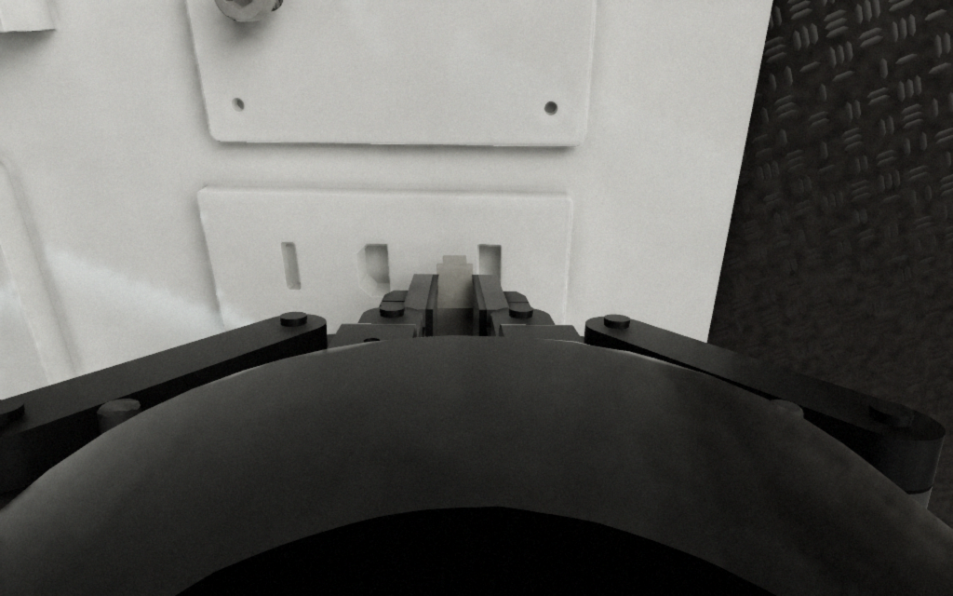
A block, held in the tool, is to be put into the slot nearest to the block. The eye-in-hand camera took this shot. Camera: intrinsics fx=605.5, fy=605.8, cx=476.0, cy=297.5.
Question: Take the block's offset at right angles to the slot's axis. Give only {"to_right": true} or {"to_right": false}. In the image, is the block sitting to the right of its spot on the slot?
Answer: {"to_right": false}

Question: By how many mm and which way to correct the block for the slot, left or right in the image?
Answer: 9.8 mm right

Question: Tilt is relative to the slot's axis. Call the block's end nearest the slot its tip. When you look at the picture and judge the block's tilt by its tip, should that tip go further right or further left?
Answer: The tip should go further right.

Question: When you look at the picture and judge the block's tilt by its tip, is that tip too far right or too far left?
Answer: The tip is too far left.

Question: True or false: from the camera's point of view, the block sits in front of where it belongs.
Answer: True

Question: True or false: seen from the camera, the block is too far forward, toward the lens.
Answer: True

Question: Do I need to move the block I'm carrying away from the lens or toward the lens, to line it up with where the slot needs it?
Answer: I need to move it away from the lens.
